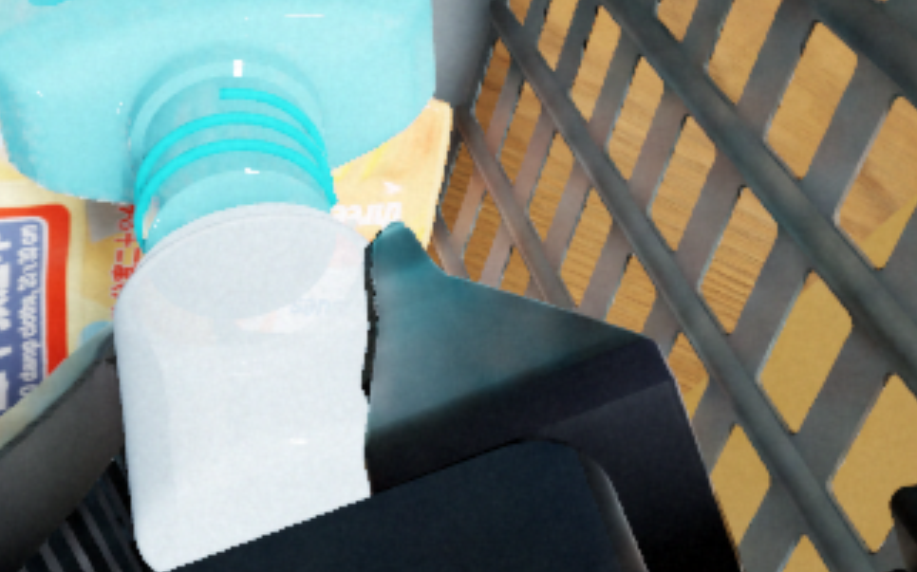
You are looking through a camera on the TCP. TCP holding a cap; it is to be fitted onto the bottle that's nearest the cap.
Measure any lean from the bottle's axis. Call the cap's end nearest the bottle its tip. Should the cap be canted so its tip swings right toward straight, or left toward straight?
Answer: Right

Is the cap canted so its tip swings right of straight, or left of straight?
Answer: Left

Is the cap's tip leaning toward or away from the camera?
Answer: It's leaning toward the camera.

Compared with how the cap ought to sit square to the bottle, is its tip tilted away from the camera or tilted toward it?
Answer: Toward it

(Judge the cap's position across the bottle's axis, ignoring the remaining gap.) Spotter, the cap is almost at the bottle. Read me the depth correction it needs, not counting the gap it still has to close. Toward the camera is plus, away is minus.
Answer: -2.8 mm
